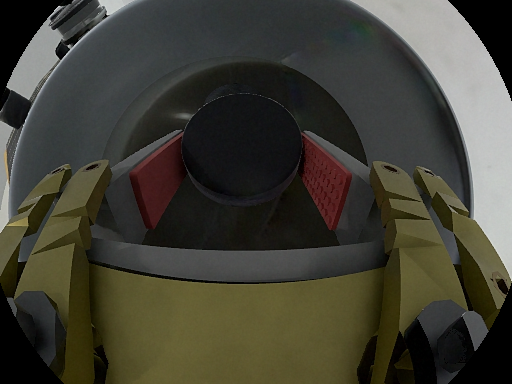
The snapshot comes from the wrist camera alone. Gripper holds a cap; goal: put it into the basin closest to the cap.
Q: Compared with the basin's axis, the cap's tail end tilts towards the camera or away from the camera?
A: away
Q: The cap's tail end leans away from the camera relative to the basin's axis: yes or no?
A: yes
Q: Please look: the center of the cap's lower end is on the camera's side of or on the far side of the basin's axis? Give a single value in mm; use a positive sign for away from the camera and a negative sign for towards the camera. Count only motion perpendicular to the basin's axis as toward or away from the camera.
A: -4.1
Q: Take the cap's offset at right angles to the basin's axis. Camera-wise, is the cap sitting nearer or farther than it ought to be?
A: nearer
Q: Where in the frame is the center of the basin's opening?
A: [221, 151]
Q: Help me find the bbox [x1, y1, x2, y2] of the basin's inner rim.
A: [63, 24, 404, 361]
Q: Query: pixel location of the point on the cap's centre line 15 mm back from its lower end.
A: [241, 134]
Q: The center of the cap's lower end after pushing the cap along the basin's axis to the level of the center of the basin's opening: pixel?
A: [242, 154]
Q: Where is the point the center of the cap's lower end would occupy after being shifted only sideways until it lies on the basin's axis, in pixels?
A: [220, 147]
